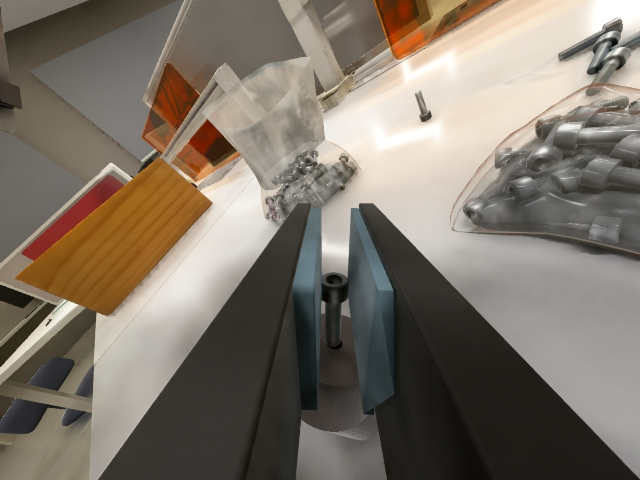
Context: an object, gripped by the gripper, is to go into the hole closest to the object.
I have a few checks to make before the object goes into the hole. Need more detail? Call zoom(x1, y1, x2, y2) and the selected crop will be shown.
zoom(290, 250, 410, 370)
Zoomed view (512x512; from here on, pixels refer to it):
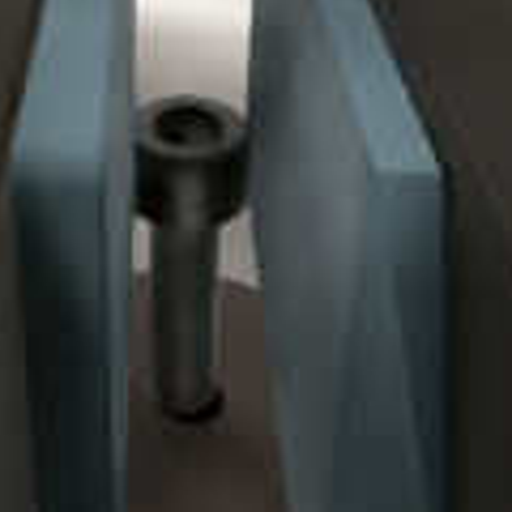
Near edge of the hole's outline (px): [184, 424]
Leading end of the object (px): [181, 389]
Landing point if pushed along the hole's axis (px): [178, 413]
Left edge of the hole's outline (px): [151, 389]
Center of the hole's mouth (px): [188, 395]

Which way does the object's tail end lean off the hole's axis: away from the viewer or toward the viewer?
Toward
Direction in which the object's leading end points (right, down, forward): [0.01, 0.92, 0.39]
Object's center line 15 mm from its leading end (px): [184, 245]

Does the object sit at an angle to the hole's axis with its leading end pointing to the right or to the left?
Right

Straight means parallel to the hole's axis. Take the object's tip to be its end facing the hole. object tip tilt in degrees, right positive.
4

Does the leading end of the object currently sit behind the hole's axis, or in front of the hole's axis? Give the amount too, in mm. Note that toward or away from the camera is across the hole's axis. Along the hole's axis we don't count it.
2.2 mm in front

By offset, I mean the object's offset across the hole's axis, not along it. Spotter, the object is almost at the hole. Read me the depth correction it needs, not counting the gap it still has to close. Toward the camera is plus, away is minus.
-2.2 mm
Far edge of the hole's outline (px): [191, 369]
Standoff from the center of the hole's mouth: 2.6 mm
